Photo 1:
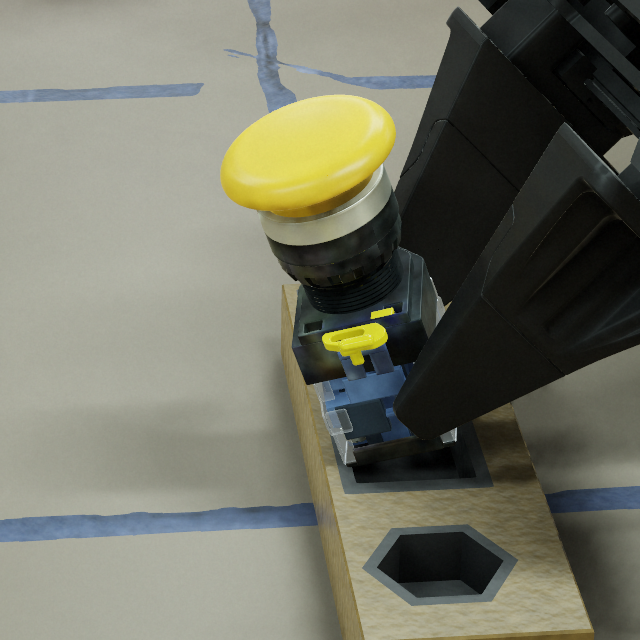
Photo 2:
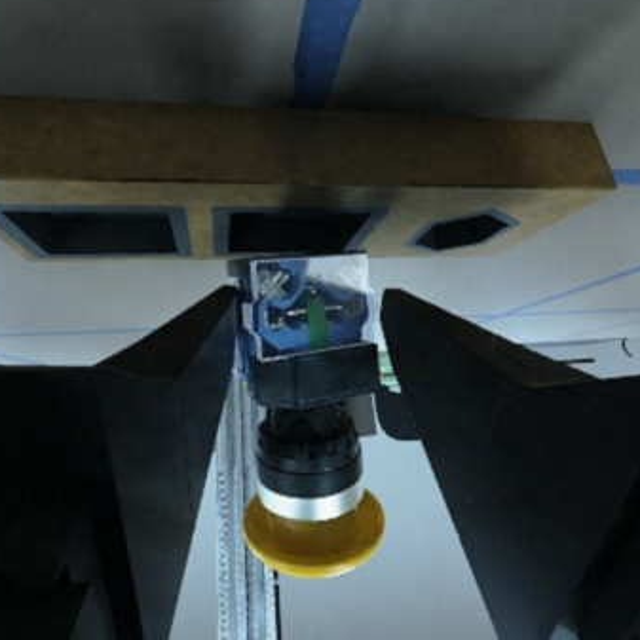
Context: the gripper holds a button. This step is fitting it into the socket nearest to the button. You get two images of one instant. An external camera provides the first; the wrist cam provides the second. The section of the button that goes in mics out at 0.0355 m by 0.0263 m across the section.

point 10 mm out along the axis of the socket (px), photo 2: (296, 268)
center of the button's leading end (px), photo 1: (403, 413)
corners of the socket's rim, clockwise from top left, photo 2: (230, 212), (371, 213), (341, 251), (227, 252)
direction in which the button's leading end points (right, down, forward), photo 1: [0.30, 0.78, 0.54]
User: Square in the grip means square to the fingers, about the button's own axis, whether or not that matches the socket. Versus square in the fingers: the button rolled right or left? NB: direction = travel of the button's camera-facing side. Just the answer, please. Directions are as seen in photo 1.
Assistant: left
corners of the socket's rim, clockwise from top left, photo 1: (335, 400), (450, 394), (476, 477), (356, 483)
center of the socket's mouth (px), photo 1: (404, 437)
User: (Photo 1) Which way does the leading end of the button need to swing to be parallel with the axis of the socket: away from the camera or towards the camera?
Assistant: towards
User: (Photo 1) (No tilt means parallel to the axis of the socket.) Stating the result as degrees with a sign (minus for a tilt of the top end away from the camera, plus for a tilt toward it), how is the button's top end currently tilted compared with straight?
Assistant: +7°
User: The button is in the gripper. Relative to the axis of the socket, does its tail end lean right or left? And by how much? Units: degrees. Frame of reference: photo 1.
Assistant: left, 18°
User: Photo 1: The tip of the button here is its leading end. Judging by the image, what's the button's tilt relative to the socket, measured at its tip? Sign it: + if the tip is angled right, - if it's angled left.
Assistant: 18°
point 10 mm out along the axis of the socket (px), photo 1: (405, 400)
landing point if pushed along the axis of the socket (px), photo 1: (402, 436)
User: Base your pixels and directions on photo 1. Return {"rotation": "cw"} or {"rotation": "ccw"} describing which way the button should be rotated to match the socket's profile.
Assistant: {"rotation": "ccw"}
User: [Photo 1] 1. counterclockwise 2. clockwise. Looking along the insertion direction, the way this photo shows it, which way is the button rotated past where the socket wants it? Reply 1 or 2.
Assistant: 2
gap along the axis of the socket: 6 mm
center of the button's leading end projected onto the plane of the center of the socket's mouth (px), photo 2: (291, 235)
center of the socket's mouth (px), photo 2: (293, 234)
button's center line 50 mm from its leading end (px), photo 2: (305, 435)
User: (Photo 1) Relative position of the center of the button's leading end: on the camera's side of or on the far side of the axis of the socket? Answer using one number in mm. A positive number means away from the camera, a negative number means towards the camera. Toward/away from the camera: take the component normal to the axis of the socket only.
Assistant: 1
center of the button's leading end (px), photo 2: (292, 255)
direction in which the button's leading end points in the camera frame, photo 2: [-0.07, -1.00, 0.01]
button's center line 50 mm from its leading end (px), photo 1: (338, 237)
